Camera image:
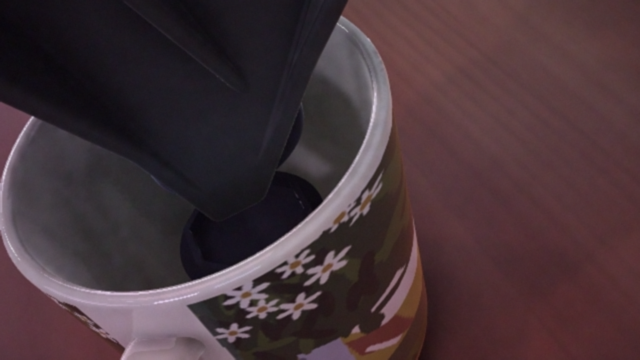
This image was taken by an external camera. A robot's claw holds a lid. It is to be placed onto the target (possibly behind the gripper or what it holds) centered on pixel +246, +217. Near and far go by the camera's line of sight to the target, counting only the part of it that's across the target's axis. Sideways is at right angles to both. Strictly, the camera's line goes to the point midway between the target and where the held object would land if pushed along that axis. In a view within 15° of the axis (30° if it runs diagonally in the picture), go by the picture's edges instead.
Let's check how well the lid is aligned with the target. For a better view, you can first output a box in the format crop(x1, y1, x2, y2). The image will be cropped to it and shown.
crop(50, 10, 400, 360)
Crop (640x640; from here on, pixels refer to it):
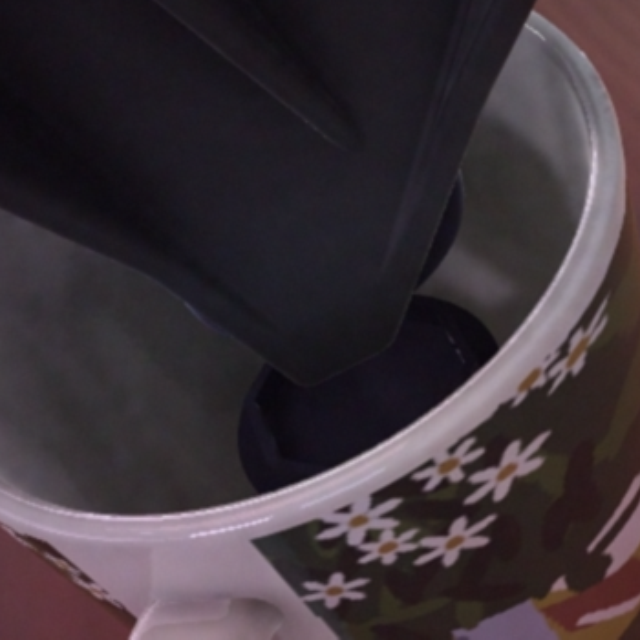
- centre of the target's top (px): x=358, y=379
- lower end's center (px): x=319, y=226
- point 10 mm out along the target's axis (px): x=330, y=329
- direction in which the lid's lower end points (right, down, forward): [0.24, 0.64, 0.73]
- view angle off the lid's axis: 49 degrees
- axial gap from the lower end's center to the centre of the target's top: 18.2 mm
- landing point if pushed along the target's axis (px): x=370, y=322
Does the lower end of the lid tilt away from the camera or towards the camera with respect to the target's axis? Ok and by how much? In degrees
away, 1 degree
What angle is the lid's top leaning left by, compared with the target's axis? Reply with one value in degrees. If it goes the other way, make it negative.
-1
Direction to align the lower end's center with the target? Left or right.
left
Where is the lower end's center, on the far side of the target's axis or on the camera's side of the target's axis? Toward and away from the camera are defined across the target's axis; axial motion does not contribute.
far side
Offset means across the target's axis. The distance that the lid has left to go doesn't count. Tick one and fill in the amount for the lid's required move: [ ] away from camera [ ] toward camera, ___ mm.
Toward camera, 7.8 mm
